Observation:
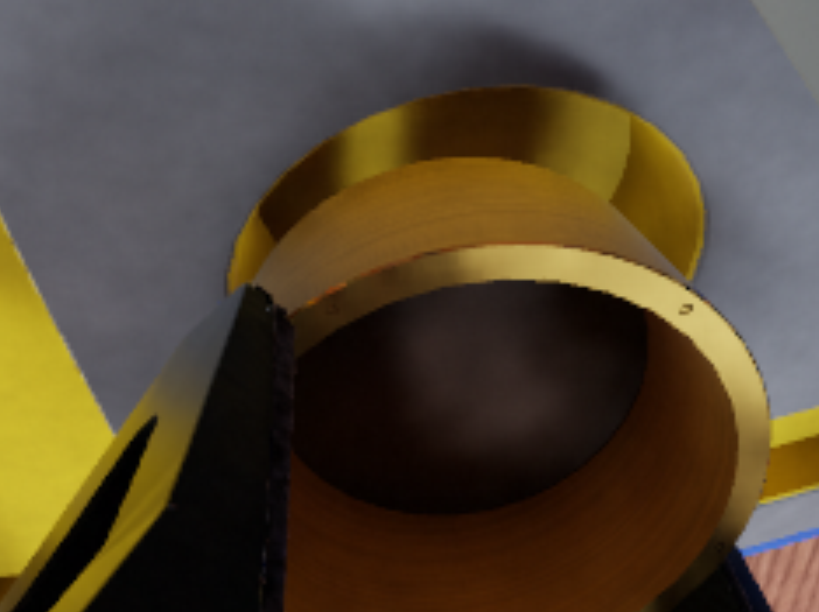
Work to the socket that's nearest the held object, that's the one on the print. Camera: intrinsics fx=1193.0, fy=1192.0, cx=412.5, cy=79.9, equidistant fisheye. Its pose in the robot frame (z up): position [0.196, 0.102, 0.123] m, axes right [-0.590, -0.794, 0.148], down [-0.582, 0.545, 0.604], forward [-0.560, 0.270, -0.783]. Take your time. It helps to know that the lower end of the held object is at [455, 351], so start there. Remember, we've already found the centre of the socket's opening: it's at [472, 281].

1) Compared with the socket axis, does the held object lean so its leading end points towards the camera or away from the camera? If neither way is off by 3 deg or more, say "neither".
away
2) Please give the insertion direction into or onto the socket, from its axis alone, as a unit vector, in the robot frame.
[0.00, 0.00, -1.00]
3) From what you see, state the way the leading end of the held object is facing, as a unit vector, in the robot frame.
[-0.25, 0.13, -0.96]
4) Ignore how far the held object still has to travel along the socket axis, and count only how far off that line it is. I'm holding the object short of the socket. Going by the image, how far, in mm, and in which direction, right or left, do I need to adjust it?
4 mm, right
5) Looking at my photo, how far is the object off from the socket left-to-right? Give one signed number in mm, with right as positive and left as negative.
-4 mm
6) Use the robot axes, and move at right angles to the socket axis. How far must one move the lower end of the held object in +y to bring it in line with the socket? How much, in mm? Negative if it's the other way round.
-3
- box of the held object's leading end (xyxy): [237, 154, 666, 512]
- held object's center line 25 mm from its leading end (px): [487, 492]
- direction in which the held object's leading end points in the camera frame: [-0.09, -0.36, 0.93]
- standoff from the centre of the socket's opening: 10 mm
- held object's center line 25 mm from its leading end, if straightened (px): [497, 534]
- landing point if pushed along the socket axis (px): [441, 287]
